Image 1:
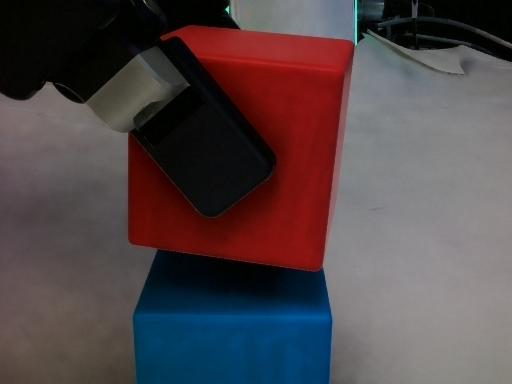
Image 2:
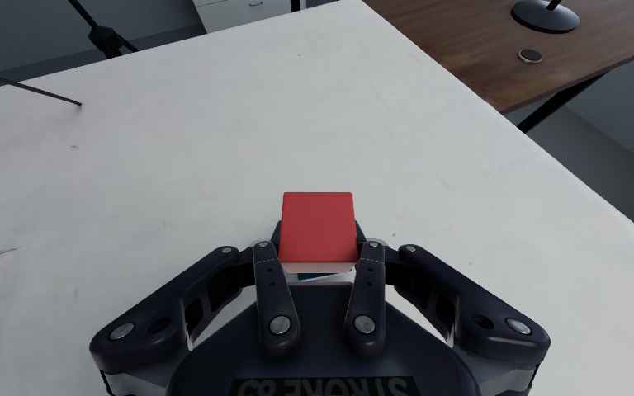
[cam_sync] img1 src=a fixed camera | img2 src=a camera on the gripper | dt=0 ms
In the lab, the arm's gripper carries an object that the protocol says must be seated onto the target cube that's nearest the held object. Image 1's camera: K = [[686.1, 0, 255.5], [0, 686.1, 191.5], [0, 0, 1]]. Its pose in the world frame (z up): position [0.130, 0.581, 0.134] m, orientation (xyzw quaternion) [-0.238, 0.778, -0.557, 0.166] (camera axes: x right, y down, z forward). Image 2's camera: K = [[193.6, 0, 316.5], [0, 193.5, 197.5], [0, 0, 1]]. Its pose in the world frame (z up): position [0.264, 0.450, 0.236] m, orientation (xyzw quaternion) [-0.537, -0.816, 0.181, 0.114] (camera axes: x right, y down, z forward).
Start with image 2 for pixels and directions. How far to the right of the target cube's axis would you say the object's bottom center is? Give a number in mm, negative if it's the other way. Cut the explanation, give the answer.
-3.0

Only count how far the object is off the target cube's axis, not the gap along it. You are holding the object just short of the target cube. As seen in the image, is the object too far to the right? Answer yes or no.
No

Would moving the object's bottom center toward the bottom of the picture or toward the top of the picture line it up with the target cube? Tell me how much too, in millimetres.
1.0 mm down

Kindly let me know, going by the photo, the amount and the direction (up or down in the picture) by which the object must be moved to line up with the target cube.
Down, 1.0 mm

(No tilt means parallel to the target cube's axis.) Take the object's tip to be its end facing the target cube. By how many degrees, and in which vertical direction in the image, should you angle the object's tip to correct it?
4° up

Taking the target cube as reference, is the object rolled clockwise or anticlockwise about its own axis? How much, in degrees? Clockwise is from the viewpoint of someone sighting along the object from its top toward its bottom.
9° clockwise

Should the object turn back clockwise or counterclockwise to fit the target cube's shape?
counterclockwise

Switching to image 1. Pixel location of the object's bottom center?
[241, 222]

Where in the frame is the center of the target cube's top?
[236, 272]

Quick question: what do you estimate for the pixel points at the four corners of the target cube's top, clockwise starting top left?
[160, 236], [319, 238], [333, 317], [130, 314]

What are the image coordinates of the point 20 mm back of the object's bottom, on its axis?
[246, 154]

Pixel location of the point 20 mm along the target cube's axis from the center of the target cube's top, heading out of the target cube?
[235, 205]

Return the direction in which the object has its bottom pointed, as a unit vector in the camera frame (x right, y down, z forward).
[-0.07, 0.94, 0.35]

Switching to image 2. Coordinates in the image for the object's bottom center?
[317, 243]

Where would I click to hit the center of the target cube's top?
[320, 247]

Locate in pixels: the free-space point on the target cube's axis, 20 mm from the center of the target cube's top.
[320, 243]

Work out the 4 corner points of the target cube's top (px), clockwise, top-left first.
[291, 226], [340, 218], [352, 271], [297, 280]

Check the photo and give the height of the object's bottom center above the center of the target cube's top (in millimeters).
13.8

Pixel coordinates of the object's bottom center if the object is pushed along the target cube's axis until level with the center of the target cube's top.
[317, 246]

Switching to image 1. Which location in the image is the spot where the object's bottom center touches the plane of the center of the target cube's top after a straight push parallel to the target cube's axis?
[241, 267]

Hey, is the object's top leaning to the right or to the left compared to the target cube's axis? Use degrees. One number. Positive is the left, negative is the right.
-4

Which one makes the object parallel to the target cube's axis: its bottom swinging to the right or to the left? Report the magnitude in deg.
4° right
